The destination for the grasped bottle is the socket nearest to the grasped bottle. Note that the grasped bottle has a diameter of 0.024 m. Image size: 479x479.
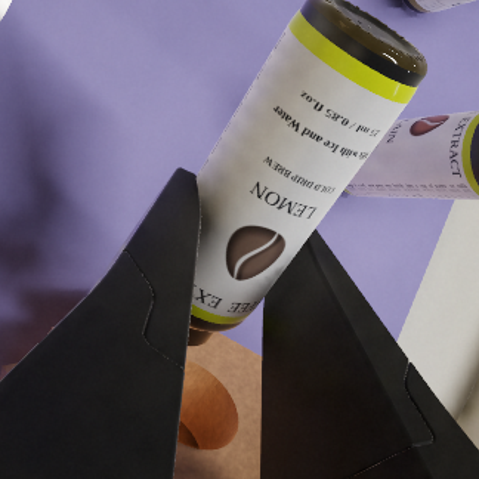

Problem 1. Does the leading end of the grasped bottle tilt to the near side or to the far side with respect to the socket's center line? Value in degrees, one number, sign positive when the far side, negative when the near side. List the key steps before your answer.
Leading end at (178, 315)
50 mm back along its center line: (307, 123)
If it were straight, that would be at (309, 118)
The difference has a component of 5.4 px to the near side
At about 1.27 px/mm, that's 5.4 / 1.27 = 4.3 mm
Its tail end leans asin(4.3 / 50) = 5° that way, so its leading end points to the far side
Final answer: 5
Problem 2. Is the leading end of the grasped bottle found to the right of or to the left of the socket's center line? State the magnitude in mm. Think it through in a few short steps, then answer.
Leading end at (178, 315), socket at (189, 400)
Gap along the axis ≈ 17.9 mm
Pushed straight in, it lands at (139, 374)
Its miss has a component of 55.8 px left
Scale that way ≈ 4.58 px/mm
Offset = 55.8 / 4.58 = 12.2 mm
Final answer: left, 12.2 mm
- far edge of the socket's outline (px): (207, 370)
